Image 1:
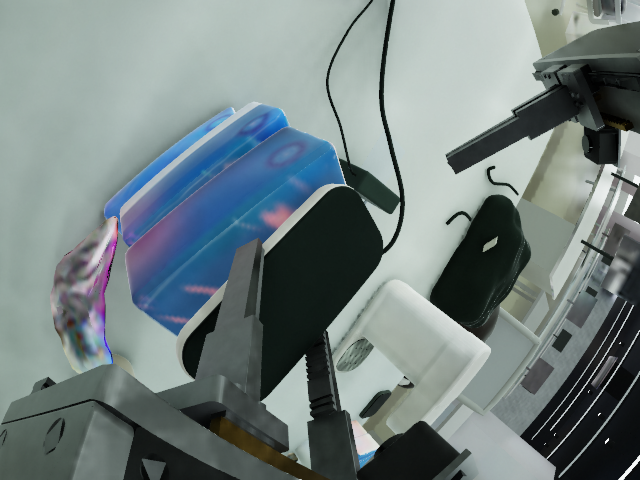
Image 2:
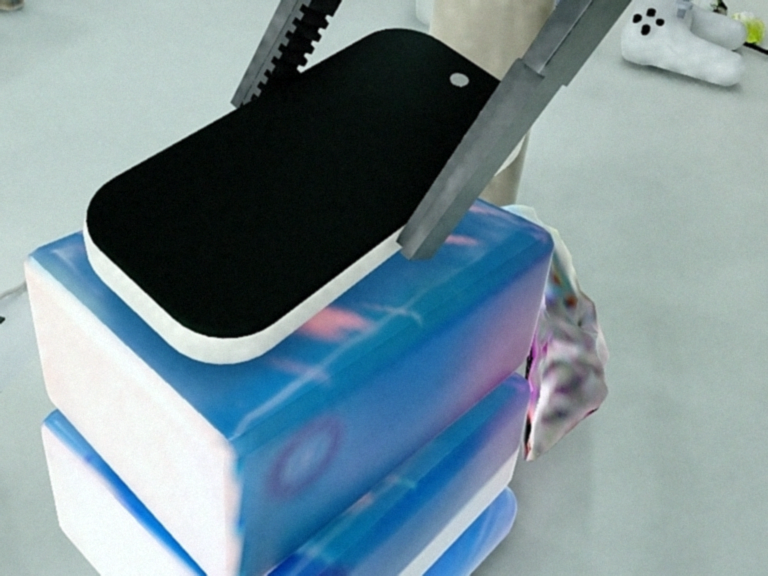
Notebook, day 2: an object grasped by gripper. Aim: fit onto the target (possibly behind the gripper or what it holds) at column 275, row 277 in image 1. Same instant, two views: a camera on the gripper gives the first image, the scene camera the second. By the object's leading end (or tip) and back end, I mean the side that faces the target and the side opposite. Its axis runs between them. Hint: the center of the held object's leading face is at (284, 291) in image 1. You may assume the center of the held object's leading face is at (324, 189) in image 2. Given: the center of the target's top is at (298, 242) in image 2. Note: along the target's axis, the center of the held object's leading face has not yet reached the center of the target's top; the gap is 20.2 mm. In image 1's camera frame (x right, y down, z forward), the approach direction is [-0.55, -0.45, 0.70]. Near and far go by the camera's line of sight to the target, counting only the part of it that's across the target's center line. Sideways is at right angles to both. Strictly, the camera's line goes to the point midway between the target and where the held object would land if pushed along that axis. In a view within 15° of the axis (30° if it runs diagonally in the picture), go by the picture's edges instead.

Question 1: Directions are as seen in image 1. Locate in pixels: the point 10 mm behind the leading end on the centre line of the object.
(294, 297)
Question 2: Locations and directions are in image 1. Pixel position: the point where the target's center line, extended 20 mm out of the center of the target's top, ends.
(292, 296)
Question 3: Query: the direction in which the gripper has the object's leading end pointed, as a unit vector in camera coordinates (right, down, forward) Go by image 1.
[-0.59, -0.16, 0.79]
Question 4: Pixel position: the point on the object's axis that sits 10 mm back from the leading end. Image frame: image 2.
(327, 163)
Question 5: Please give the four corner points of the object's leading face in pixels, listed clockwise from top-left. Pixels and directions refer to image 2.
(62, 245), (398, 47), (539, 143), (217, 393)
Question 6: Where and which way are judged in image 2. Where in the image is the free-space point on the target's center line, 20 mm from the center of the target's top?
(301, 182)
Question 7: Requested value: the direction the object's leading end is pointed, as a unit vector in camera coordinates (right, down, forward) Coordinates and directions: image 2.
[-0.13, 0.60, 0.79]
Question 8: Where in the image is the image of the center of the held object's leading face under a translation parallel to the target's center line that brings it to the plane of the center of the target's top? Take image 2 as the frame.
(320, 251)
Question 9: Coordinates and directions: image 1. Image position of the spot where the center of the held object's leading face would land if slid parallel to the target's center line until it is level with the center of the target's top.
(267, 271)
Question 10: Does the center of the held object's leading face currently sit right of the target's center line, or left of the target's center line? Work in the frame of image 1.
Left
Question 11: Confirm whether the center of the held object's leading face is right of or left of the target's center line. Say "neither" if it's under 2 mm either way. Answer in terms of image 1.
neither
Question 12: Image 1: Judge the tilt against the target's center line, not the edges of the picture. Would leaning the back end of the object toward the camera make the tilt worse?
Yes
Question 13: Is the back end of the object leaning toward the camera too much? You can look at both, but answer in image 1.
Yes
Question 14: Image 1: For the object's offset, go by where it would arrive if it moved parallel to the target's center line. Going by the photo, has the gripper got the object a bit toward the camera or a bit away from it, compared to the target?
A bit toward the camera, 8 mm.
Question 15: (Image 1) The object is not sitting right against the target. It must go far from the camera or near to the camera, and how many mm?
Far from the camera, by 8 mm.
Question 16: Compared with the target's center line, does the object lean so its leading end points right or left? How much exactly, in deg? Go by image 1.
Left, 12°
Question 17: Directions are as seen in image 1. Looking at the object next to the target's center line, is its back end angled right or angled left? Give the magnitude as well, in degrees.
Right, 12°
